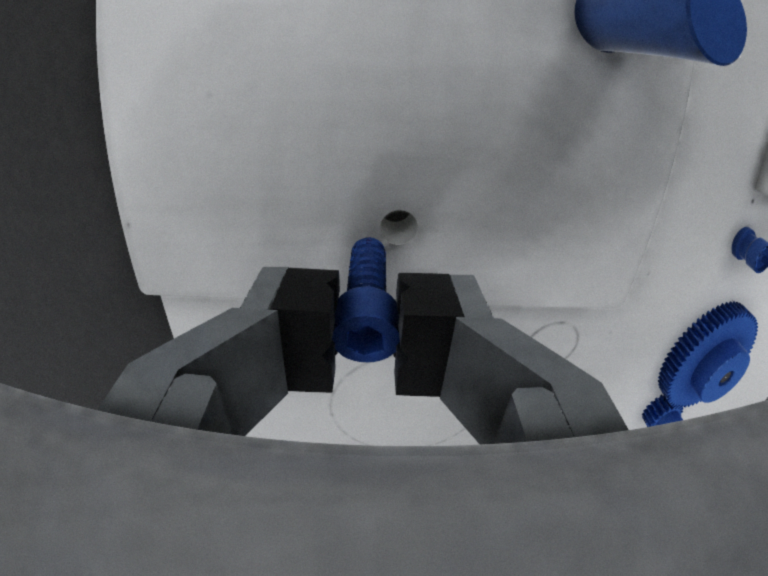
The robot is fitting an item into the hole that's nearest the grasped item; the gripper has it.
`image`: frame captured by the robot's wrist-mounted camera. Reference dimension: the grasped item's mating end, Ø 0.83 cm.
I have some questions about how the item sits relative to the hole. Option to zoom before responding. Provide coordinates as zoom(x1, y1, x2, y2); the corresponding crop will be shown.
zoom(280, 170, 450, 340)
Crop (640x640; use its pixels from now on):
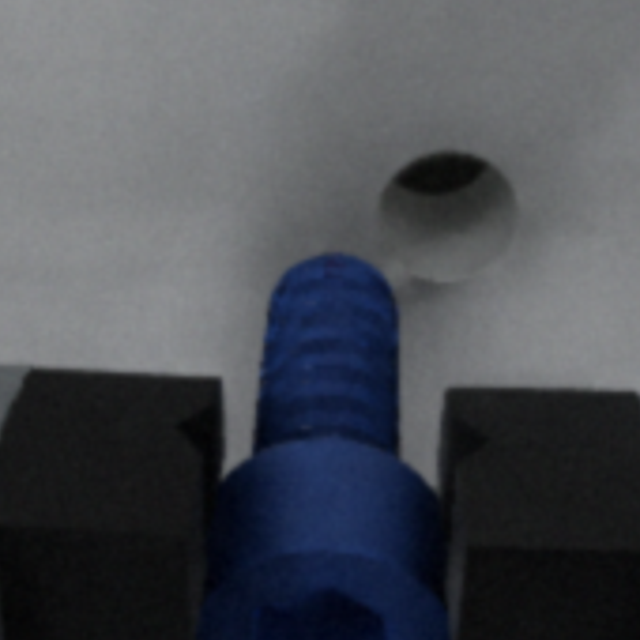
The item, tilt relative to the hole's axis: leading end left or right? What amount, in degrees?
2 degrees right
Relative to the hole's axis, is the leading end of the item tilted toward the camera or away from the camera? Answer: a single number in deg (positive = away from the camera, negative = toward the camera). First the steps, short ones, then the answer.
If it were straight, the item would be seen about 28° from end-on
It's seen about 34° from end-on
Its rear end leans 34 - 28 = 6° away from the camera, so its leading end points toward the camera
Answer: -6
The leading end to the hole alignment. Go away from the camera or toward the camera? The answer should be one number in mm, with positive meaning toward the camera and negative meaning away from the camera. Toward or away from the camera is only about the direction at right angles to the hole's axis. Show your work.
Leading end at (334, 308), hole at (448, 218)
Gap along the axis ≈ 3.5 mm
Pushed straight in, it lands at (334, 283)
Its miss has a component of 55.5 px away from the camera
Scale that way ≈ 13.93 px/mm
Offset = 55.5 / 13.93 = 4.0 mm
Answer: +4.0
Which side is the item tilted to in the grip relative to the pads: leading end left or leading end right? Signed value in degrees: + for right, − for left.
-1
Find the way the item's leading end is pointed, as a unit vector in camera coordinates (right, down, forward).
[-0.01, -0.64, 0.77]
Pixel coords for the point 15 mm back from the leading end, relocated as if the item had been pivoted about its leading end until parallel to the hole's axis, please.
(334, 437)
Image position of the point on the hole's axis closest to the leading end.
(451, 241)
